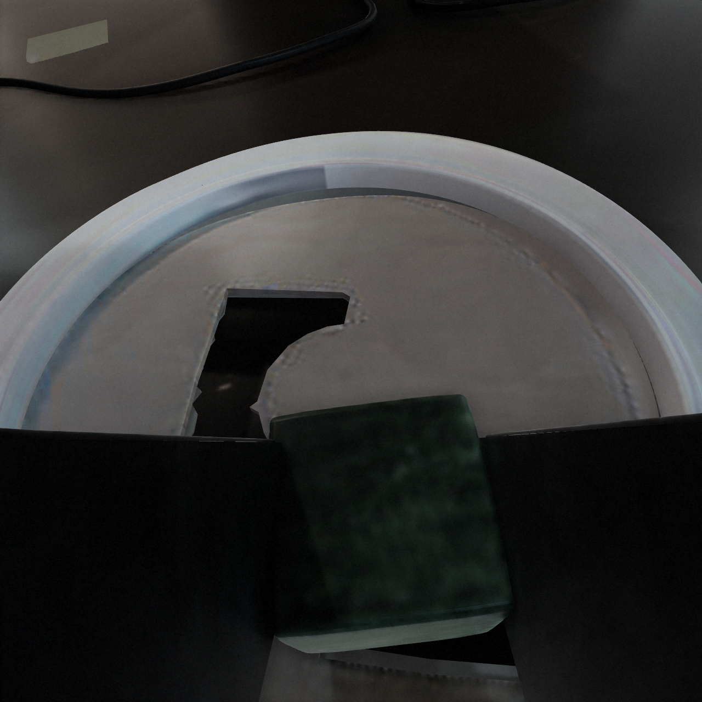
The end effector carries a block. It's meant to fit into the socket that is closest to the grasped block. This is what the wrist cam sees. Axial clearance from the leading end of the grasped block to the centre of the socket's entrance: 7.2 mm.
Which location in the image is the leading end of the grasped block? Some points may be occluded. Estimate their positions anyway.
(385, 551)
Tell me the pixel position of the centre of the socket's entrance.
(427, 566)
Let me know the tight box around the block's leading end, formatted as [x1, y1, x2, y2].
[298, 462, 489, 656]
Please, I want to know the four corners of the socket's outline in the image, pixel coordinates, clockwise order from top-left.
(339, 472), (520, 482), (539, 685), (318, 662)
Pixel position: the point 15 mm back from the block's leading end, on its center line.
(382, 528)
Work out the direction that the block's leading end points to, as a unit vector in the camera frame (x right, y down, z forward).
[0.08, 0.54, 0.83]
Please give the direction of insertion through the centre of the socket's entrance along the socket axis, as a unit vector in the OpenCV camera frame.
[0.08, 0.57, 0.82]
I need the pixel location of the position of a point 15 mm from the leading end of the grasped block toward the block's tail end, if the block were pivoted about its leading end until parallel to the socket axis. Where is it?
(382, 525)
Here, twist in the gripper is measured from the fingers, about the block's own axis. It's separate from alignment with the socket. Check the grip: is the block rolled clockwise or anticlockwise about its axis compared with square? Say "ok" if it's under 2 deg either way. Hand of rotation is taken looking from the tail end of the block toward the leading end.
anticlockwise
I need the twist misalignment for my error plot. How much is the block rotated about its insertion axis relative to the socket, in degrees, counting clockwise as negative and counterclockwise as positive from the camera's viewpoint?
10.7°
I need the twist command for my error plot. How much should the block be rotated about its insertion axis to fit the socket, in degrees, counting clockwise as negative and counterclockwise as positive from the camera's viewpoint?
-10.7°
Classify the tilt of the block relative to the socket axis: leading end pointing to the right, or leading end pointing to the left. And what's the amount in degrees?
0.3 deg right
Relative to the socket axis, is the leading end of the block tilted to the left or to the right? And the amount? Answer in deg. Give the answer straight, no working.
0.3 deg right
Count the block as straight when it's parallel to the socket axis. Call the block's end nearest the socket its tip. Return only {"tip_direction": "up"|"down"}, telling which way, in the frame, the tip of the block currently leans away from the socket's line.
{"tip_direction": "up"}
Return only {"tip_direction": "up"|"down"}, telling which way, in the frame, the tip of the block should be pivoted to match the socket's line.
{"tip_direction": "down"}
